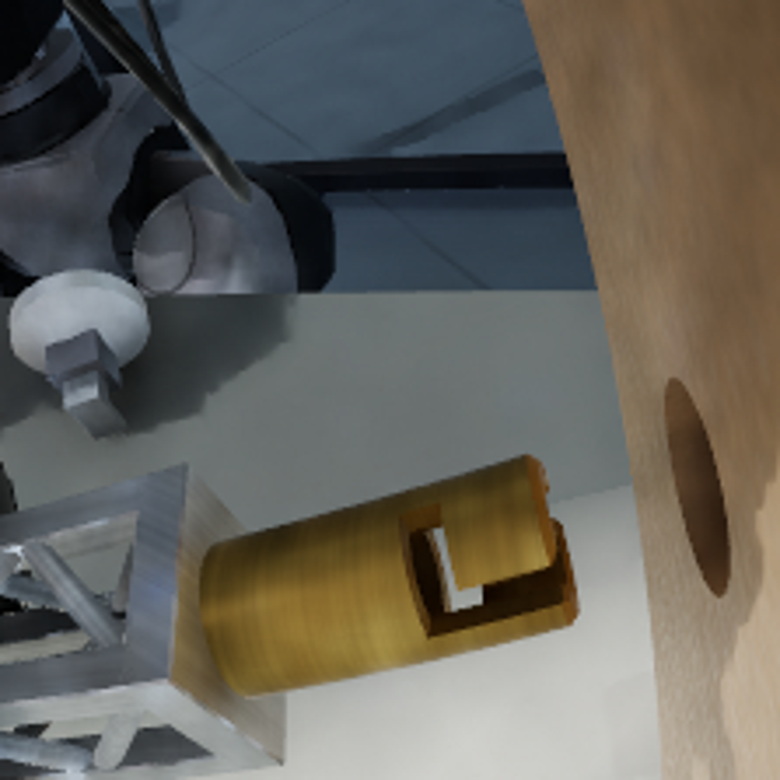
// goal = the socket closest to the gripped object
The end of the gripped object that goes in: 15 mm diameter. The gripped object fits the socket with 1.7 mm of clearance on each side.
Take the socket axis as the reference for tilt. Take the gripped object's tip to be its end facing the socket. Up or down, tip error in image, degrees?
Up 2.9°

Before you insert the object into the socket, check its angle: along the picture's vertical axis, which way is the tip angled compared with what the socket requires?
Up

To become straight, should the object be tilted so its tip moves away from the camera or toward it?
It should be tilted so its tip moves away from the camera.

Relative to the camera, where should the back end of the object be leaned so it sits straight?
Toward the camera

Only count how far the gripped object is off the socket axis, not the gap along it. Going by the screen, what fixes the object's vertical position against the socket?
Bring it higher

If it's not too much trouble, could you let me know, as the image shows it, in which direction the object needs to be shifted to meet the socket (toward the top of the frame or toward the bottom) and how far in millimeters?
Toward the top of the frame, 1.1 mm

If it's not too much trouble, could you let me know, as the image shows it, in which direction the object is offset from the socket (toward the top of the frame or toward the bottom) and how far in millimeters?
Toward the bottom of the frame, 1.1 mm
